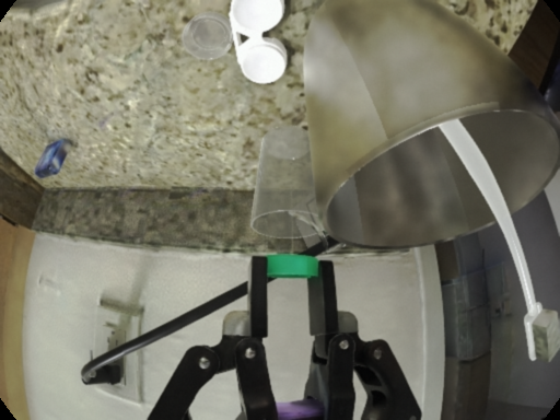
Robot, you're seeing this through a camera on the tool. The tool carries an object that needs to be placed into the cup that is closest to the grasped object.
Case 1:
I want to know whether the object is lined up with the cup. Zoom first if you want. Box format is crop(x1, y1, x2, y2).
crop(220, 100, 430, 310)
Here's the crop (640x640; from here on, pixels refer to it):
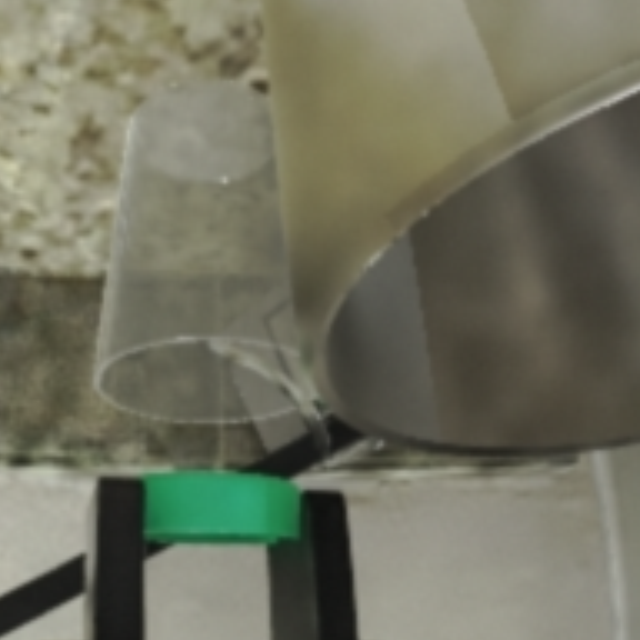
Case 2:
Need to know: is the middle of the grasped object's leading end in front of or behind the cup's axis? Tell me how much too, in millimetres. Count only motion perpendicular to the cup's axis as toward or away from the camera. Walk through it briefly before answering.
Leading end at [211, 484], cup at [210, 387]
Gap along the axis ≈ 30.0 mm
Pushed straight in, it lands at [211, 327]
Its miss has a component of 59.7 px toward the viewer
Scale that way ≈ 1.92 px/mm
Offset = 59.7 / 1.92 = 31.1 mm
Final answer: 31.1 mm in front
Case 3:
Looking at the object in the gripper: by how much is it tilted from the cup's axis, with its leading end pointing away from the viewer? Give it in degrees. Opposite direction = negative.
-5
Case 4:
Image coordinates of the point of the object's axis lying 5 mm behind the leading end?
[210, 513]
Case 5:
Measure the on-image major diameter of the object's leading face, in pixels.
176
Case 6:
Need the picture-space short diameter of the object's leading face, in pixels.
26
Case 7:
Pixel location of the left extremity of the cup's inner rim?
[100, 387]
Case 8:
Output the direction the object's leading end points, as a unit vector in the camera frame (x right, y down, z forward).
[0.04, -0.94, 0.35]
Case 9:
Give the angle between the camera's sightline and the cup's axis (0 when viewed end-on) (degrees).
69
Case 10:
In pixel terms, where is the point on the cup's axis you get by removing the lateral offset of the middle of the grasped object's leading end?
[210, 517]
